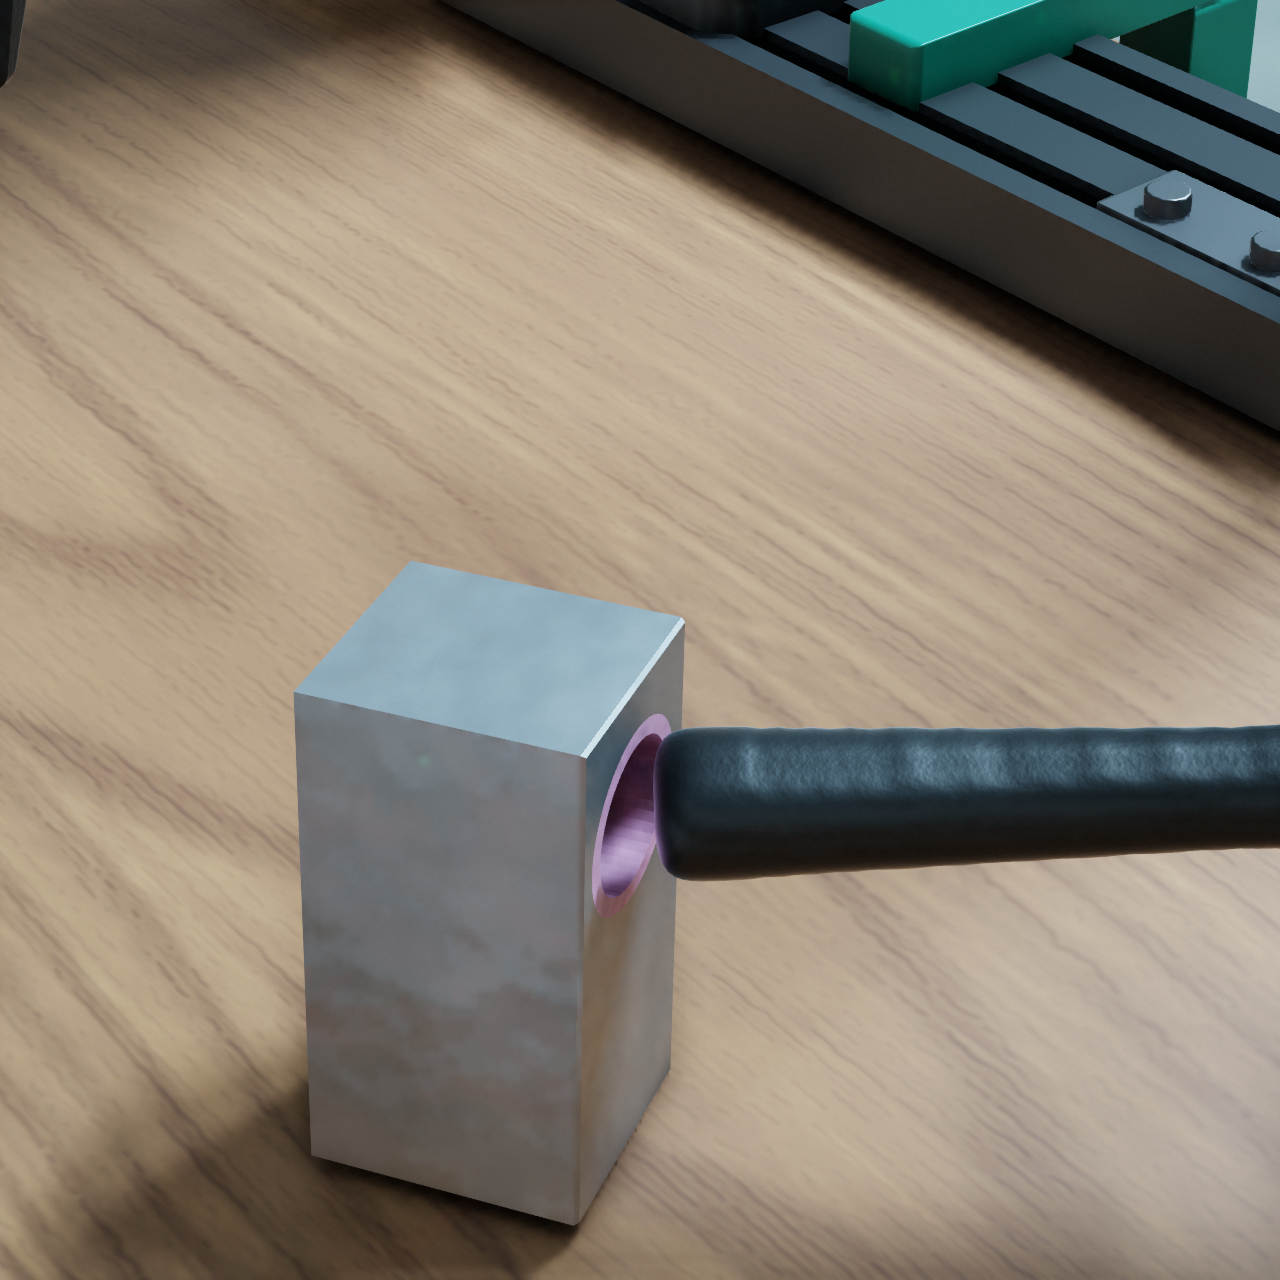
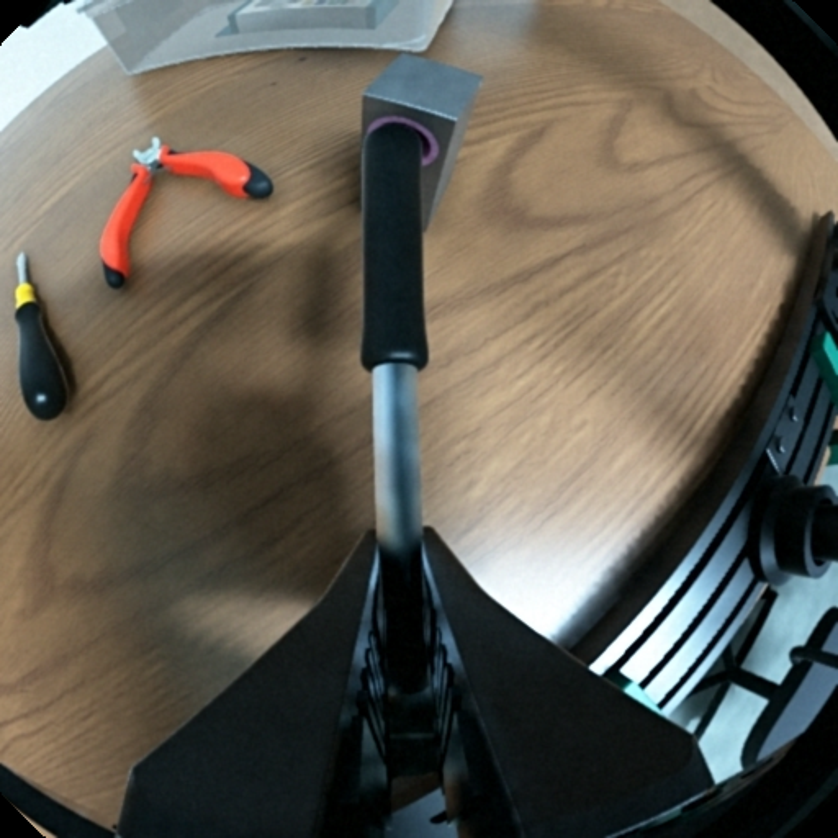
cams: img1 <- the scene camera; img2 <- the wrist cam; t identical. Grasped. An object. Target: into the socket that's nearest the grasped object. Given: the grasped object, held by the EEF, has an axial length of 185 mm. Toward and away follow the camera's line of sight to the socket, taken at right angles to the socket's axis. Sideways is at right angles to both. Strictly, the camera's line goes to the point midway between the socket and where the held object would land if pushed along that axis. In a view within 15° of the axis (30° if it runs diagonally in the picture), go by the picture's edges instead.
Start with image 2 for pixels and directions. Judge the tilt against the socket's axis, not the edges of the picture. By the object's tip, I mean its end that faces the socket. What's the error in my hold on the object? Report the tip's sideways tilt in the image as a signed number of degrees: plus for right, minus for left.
-19.5°
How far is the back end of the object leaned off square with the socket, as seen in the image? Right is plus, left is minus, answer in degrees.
19.5°
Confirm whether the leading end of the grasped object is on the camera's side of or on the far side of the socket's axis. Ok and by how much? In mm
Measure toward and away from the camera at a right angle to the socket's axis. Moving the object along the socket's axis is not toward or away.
camera's side, 2.8 mm
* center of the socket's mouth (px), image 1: [633, 815]
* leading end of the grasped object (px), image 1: [653, 805]
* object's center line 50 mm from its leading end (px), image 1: [1091, 792]
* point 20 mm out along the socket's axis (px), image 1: [797, 853]
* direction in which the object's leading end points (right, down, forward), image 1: [-1.00, 0.03, 0.00]
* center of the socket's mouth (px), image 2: [402, 142]
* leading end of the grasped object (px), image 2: [392, 137]
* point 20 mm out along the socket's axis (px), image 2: [379, 177]
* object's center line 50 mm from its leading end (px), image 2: [392, 250]
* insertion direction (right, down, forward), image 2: [0.34, -0.92, 0.18]
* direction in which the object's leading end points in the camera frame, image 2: [-0.03, -0.98, 0.18]
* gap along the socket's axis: 3.4 mm
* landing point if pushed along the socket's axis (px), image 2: [396, 132]
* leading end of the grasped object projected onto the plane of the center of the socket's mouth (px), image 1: [626, 798]
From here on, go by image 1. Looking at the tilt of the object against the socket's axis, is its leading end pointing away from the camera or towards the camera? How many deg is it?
towards, 16.5 degrees
